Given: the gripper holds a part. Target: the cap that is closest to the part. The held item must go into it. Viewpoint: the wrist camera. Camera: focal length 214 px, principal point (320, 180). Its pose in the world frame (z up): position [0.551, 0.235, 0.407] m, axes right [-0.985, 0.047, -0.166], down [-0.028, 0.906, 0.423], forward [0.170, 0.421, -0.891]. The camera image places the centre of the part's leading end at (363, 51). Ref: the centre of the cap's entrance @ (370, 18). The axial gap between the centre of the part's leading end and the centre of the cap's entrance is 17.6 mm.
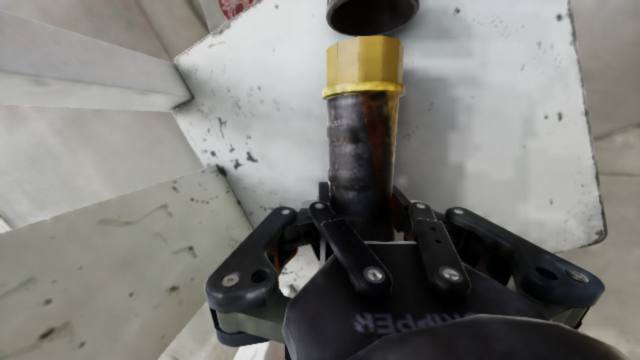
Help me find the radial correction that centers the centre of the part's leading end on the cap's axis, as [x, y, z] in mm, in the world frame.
[-3.7, 0.2, -0.8]
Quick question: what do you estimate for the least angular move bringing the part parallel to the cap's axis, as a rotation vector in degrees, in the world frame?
[0, 0, -1]
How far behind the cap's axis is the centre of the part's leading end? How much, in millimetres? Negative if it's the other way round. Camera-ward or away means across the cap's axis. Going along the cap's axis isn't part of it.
-1
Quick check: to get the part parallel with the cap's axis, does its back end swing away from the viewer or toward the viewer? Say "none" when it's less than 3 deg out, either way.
none
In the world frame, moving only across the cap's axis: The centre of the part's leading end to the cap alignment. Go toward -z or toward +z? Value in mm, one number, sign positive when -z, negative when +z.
1
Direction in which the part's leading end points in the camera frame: [-0.03, -0.97, -0.23]
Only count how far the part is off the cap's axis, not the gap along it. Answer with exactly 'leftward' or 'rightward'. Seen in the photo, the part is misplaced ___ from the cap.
leftward
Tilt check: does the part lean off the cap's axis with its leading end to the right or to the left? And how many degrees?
Left, 1 deg
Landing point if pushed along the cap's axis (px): (364, 18)
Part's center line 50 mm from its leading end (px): (361, 136)
